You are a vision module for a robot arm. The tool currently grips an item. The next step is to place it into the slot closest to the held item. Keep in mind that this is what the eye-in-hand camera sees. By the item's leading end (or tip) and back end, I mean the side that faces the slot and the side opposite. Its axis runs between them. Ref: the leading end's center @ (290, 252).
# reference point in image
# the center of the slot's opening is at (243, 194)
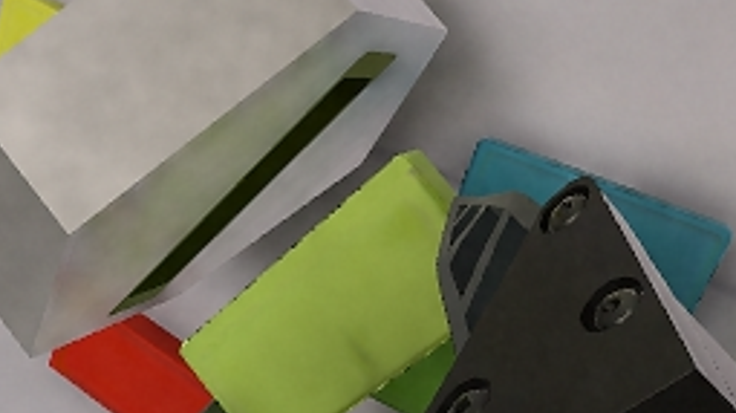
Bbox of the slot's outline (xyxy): [125, 77, 374, 299]
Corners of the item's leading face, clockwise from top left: (174, 349), (400, 150), (419, 145), (203, 333)
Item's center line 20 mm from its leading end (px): (355, 335)
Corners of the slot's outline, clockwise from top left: (343, 77), (374, 77), (167, 283), (125, 299)
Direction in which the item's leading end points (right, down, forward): [-0.62, -0.78, 0.08]
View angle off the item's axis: 84°
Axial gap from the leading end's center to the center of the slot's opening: 15.3 mm
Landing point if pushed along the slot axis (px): (241, 191)
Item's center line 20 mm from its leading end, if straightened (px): (356, 334)

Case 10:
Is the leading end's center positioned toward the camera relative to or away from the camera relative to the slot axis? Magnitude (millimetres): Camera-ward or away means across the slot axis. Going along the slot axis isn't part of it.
Hard to tell from this view: somewhere between 6.0 mm toward and 5.0 mm away. A closer look or another angle would help.

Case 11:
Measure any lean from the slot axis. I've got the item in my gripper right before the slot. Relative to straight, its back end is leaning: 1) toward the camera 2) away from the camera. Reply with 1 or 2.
2
